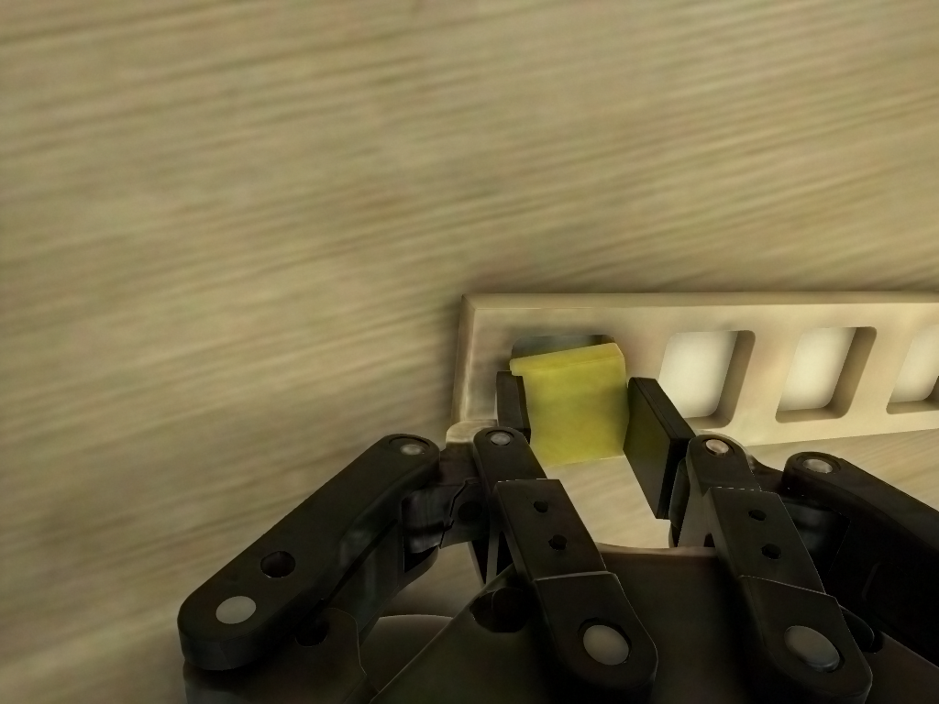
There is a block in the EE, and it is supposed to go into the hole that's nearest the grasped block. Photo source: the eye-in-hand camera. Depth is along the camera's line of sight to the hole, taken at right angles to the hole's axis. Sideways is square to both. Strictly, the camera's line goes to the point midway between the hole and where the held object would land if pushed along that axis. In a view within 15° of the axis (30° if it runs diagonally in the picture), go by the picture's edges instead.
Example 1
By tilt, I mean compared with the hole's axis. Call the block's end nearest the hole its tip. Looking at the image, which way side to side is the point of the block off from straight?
Right

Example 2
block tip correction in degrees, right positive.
-11

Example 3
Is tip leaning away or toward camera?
away

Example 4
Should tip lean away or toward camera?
toward

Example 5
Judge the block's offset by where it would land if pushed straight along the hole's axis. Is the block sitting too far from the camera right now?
No

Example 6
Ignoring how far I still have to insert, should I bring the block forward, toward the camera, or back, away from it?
I should bring it back.

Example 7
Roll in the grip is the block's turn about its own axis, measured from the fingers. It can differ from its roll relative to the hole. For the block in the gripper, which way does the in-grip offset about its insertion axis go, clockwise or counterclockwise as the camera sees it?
counterclockwise

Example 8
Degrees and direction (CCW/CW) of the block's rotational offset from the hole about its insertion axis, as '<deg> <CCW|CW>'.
16 CCW
